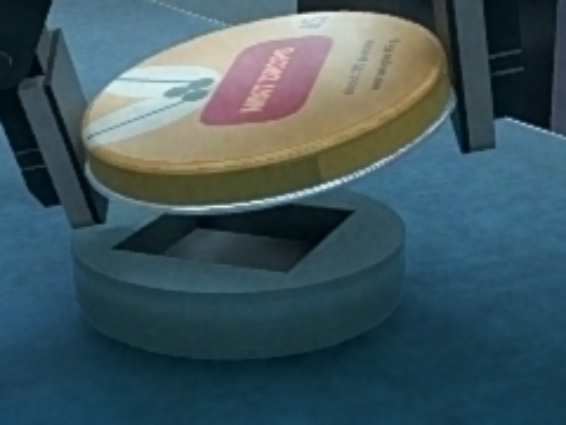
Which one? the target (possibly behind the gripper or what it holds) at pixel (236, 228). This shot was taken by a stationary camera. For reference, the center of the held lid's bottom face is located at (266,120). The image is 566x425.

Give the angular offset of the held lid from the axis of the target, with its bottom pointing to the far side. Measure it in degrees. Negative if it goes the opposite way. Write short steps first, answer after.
If it were straight, the held lid would be seen about 76° from end-on
It's seen about 67° from end-on
Its top leans 76 - 67 = 9° to the near side, so its bottom points to the far side
So: 9

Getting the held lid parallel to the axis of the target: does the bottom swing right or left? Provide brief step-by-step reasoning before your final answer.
Bottom at (266,120)
10 mm back along its center line: (256,75)
If it were straight, that would be at (264,72)
The difference has a component of 8.8 px left
At about 4.93 px/mm, that's 8.8 / 4.93 = 1.8 mm
Its top leans asin(1.8 / 10) = 10° that way, so its bottom points right
So: Left

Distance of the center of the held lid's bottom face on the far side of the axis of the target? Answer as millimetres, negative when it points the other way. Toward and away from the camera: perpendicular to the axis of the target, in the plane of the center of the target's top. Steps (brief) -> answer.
Bottom at (266,120), target at (236,228)
Gap along the axis ≈ 26.8 mm
Pushed straight on, it lands at (269,242)
Its miss has a component of 14.4 px to the near side
Scale that way ≈ 1.56 px/mm
Offset = 14.4 / 1.56 = 9.2 mm
So: -9.2

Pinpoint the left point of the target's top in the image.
(70,234)

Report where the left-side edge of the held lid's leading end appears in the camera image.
(85,157)

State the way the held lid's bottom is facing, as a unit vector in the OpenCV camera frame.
[0.23, 0.86, 0.46]

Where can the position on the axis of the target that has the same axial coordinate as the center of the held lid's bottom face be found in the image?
(232,110)
